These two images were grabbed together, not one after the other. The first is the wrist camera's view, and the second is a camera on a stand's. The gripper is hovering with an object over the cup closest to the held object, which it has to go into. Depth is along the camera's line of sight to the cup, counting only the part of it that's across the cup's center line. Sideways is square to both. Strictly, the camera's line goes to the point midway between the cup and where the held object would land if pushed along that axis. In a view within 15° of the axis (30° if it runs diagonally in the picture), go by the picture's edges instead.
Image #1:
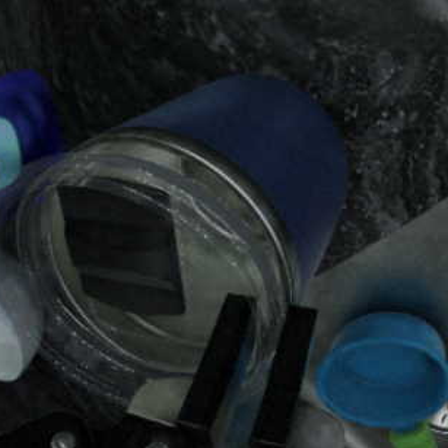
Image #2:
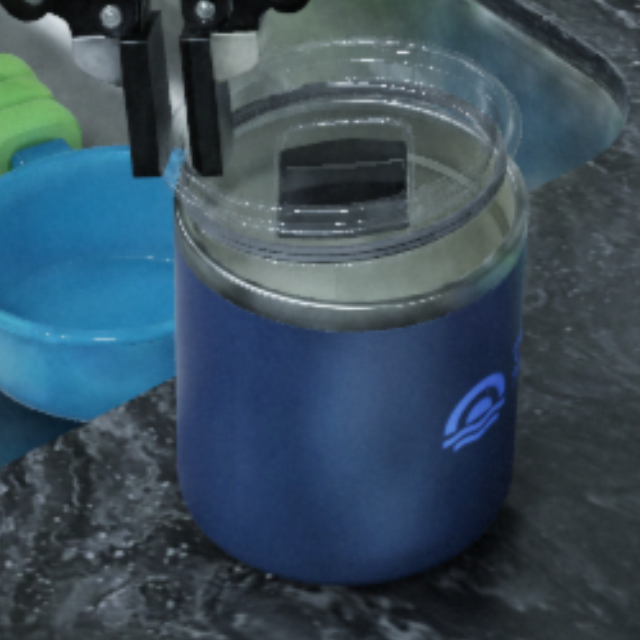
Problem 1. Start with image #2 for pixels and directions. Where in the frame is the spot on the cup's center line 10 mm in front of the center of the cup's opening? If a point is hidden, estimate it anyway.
(353, 164)
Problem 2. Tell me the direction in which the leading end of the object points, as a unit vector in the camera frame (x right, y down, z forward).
[0.00, 0.86, 0.50]
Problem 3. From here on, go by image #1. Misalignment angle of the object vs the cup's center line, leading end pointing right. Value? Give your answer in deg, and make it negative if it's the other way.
-8
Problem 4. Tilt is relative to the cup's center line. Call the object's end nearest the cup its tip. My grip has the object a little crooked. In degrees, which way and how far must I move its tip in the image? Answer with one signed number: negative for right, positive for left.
-8°
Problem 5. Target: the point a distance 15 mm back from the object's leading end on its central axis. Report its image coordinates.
(118, 308)
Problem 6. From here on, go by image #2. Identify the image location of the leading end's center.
(346, 182)
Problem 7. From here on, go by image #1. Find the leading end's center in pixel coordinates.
(141, 276)
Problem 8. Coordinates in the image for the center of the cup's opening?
(149, 273)
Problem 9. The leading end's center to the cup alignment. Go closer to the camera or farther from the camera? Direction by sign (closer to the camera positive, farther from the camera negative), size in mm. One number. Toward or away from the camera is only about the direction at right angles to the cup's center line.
-3.9
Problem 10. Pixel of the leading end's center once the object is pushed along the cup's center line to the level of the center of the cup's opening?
(153, 264)
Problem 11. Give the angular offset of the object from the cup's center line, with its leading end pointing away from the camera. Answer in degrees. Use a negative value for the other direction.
0
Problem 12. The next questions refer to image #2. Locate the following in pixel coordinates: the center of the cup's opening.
(352, 195)
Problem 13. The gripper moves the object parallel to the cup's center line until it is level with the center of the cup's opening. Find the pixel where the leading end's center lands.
(345, 204)
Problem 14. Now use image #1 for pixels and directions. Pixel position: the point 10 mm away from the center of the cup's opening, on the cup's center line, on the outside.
(132, 290)
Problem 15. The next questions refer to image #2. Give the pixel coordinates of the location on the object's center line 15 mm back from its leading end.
(340, 132)
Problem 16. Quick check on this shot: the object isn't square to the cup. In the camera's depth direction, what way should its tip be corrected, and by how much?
Away from the camera, 5°
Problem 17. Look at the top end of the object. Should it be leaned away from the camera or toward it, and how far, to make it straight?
Toward the camera, 5 degrees
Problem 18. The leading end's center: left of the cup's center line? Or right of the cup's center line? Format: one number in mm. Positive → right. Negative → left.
-1.7
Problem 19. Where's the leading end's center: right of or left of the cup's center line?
Left
